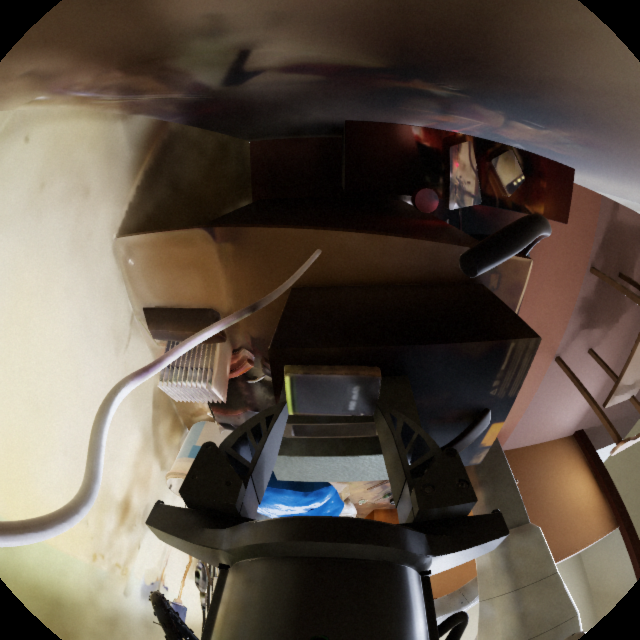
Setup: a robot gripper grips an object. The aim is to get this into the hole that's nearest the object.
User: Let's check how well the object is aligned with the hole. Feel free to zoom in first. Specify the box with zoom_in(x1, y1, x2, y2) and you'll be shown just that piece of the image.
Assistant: zoom_in(260, 330, 430, 500)
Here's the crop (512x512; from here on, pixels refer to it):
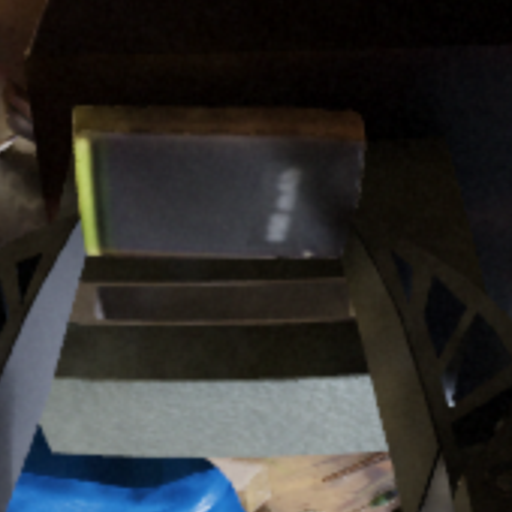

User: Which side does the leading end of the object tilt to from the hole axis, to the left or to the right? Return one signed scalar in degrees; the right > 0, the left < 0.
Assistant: -1.2

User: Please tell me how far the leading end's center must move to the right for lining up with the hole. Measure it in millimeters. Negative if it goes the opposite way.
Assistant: 0

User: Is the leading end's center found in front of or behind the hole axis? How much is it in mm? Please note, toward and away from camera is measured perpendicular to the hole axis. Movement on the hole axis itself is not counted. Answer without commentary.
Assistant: 2 mm in front

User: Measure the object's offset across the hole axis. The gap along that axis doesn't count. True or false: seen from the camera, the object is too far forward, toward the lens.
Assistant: True
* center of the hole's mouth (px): [224, 302]
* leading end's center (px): [218, 251]
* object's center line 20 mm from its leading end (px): [214, 187]
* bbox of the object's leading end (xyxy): [102, 238, 343, 262]
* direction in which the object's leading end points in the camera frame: [0.06, 0.86, 0.51]
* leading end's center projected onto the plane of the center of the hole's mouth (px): [222, 309]
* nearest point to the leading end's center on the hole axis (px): [219, 245]
